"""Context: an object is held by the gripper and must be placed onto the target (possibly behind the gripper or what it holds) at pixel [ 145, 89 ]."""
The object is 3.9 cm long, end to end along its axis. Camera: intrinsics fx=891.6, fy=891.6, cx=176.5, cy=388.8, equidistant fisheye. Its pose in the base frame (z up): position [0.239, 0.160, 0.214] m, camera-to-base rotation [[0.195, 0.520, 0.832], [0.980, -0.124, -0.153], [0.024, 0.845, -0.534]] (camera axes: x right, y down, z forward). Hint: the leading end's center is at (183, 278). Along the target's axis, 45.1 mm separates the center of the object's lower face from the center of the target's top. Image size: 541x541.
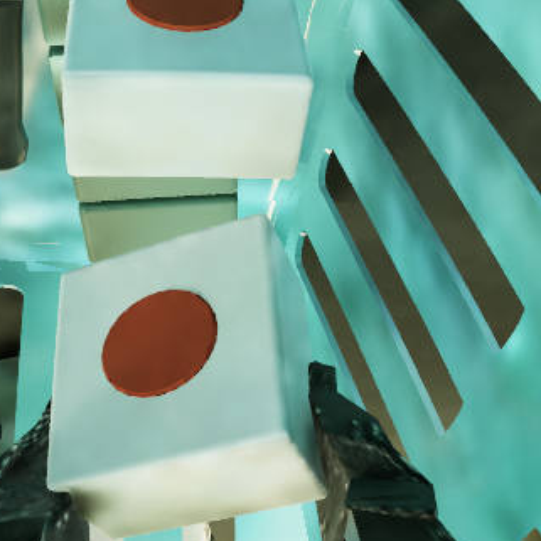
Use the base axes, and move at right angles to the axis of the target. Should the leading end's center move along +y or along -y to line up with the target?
-y
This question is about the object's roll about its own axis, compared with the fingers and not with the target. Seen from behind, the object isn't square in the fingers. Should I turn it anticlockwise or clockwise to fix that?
clockwise
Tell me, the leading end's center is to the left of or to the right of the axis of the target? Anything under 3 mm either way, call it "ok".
Right
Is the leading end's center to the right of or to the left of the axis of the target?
Right
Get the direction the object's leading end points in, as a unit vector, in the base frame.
[0.01, 0.00, -1.00]
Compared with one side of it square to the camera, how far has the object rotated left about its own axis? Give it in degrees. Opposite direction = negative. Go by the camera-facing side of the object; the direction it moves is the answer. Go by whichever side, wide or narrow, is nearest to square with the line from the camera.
22
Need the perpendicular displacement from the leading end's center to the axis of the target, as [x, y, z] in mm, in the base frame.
[-4.5, -5.4, 0.0]
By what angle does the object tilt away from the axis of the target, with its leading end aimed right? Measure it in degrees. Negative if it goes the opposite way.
0
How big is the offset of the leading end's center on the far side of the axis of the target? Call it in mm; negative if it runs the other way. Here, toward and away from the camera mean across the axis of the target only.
3
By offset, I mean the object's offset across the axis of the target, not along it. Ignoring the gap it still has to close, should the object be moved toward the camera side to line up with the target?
Yes
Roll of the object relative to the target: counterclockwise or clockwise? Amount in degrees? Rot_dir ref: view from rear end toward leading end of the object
Counterclockwise, 20°
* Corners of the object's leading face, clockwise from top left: (58, 270), (265, 207), (304, 286), (114, 338)
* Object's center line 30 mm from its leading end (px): (188, 438)
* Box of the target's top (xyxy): [45, 43, 238, 133]
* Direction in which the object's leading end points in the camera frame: [-0.02, -0.84, 0.54]
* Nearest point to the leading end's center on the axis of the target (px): (145, 265)
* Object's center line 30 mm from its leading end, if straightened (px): (189, 440)
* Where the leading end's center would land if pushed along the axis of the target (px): (177, 101)
